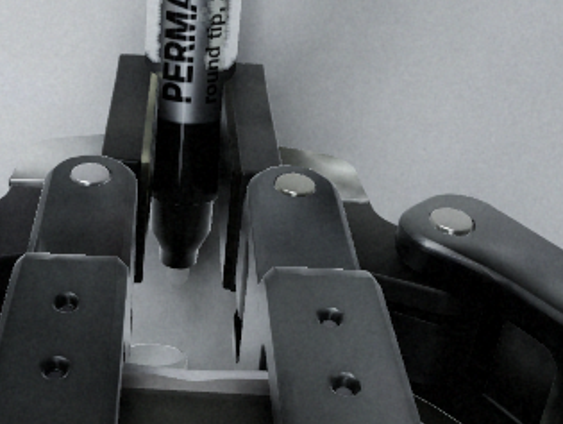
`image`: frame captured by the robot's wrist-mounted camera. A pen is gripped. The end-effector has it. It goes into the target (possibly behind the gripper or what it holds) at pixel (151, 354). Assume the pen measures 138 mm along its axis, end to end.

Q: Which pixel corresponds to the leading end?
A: (176, 287)
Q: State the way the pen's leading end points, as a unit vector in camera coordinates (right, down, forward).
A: [-0.04, 0.92, 0.40]
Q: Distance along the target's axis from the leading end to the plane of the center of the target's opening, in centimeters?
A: 1.3 cm
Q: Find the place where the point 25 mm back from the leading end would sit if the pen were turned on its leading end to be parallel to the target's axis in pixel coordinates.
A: (180, 154)
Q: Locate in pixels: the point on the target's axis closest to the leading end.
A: (153, 286)
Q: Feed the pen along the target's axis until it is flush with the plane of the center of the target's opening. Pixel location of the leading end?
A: (174, 355)
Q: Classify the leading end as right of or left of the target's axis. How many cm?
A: 0.4 cm right
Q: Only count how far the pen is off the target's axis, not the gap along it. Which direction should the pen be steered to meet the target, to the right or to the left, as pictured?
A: It should be steered to the left.
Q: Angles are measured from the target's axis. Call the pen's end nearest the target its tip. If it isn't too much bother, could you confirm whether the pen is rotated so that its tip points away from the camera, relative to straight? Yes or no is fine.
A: Yes
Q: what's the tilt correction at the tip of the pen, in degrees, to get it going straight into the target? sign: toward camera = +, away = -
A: +18°
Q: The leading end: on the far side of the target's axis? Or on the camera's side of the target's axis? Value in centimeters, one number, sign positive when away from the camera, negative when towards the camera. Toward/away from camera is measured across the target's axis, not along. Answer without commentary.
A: 0.0
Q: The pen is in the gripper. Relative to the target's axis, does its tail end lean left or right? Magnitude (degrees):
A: 1° right
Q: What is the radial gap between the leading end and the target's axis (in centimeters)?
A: 0.4
